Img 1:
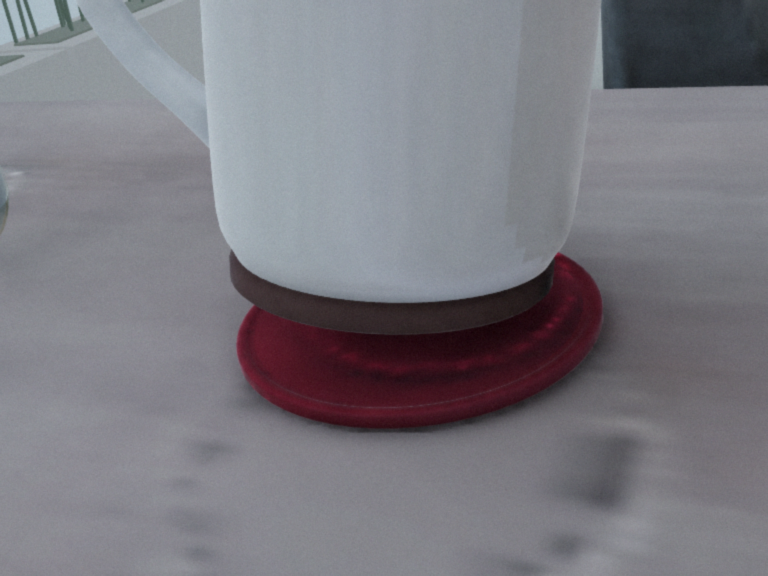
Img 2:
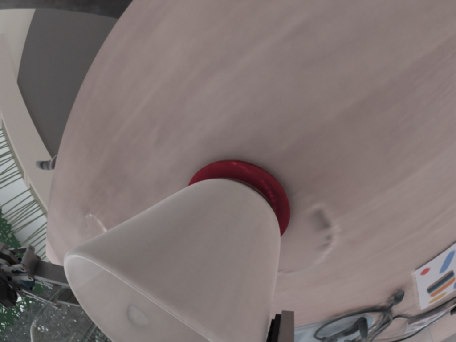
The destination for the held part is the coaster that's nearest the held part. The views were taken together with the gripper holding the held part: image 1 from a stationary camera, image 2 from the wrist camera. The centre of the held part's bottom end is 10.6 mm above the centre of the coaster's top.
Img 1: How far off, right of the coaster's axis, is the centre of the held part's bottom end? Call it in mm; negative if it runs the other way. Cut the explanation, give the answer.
-4.6
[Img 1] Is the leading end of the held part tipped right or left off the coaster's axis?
left
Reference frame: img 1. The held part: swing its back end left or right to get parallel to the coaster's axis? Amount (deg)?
left, 8.9°
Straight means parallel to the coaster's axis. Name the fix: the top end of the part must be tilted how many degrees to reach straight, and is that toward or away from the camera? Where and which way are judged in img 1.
5.6 degrees toward the camera
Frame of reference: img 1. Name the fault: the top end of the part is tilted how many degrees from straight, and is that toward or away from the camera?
5.6 degrees away from the camera
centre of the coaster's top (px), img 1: (416, 308)
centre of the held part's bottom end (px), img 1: (391, 272)
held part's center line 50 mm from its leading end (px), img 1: (395, 56)
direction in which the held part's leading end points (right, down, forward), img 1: [-0.01, 0.93, 0.36]
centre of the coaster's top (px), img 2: (234, 212)
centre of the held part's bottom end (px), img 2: (229, 224)
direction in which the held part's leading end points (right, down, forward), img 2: [0.31, -0.23, 0.92]
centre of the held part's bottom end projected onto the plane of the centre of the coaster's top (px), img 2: (232, 216)
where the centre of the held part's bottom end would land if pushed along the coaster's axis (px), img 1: (397, 311)
